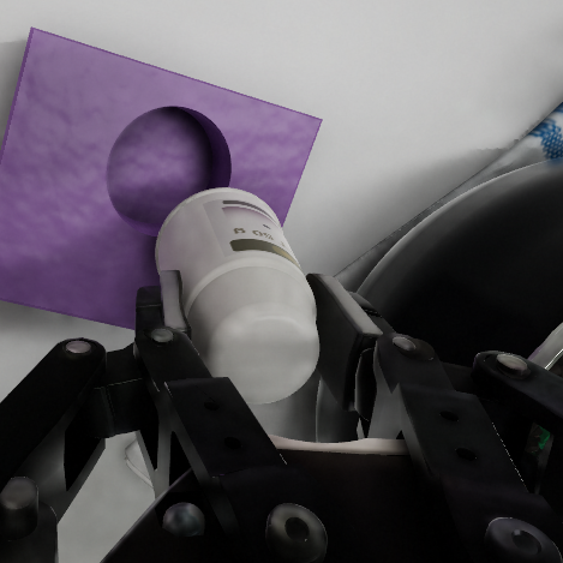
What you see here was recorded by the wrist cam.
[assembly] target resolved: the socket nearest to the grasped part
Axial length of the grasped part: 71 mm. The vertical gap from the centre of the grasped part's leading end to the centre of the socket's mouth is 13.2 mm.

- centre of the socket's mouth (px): (169, 173)
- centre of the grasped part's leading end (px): (218, 249)
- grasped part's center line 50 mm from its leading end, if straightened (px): (277, 302)
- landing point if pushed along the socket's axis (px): (207, 239)
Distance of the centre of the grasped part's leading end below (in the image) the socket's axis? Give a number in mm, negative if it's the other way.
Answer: 26
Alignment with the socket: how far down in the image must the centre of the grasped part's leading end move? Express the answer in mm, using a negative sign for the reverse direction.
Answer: -26
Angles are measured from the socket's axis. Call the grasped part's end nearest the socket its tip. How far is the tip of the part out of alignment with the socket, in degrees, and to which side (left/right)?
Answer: 9.7 degrees, right
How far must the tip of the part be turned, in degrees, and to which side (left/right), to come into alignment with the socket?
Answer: 9.7 degrees, left
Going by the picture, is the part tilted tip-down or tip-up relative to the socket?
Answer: tip-up
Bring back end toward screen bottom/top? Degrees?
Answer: Toward screen top, 5.2°
